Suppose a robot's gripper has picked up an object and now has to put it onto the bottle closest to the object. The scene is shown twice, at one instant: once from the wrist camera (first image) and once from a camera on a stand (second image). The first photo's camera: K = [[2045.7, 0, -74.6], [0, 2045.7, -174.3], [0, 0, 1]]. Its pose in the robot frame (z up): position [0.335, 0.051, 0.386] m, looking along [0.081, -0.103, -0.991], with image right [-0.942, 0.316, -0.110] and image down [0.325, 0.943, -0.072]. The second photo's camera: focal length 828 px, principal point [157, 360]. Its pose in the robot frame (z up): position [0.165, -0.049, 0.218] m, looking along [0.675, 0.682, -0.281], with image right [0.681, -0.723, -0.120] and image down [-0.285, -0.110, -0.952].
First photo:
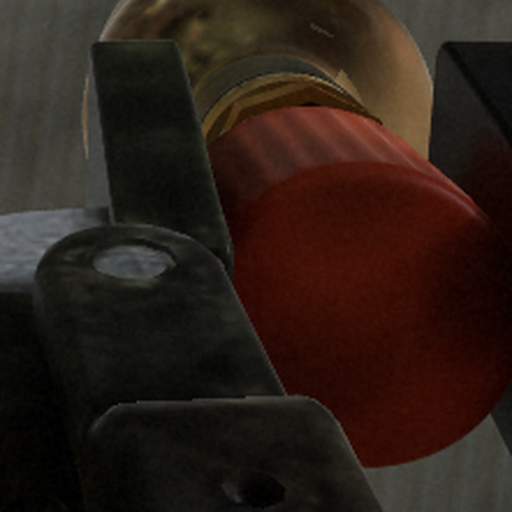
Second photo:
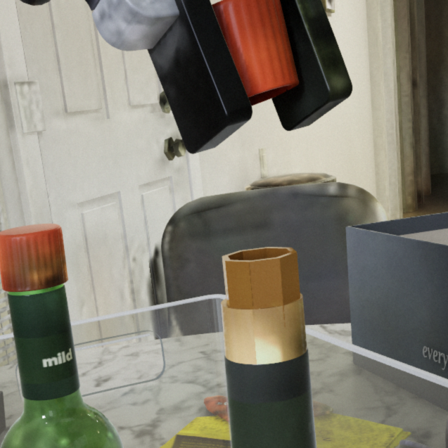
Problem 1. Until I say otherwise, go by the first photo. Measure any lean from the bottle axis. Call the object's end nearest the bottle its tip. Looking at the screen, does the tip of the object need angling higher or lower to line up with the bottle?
Lower
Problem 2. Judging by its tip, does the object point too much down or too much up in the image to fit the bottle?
up
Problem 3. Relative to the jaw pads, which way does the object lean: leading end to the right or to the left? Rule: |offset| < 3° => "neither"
neither
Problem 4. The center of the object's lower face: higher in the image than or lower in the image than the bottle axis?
lower
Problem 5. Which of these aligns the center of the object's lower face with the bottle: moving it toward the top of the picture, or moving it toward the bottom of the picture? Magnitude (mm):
up, 1.0 mm
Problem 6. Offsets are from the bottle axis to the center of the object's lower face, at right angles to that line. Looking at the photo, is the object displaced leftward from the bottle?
Yes
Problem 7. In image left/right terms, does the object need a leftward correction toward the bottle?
No
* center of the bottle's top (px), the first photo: [305, 184]
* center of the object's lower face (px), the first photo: [309, 243]
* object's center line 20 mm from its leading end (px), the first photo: [366, 338]
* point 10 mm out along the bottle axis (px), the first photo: [313, 195]
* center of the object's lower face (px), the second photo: [251, 101]
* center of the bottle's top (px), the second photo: [258, 254]
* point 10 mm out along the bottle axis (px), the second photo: [255, 213]
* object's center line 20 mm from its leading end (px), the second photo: [226, 16]
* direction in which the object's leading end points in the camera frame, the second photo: [0.32, 0.94, 0.15]
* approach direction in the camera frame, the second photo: [0.12, 0.95, 0.28]
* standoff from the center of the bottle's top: 36.2 mm
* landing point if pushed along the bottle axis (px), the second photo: [264, 251]
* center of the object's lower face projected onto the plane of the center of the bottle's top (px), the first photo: [281, 194]
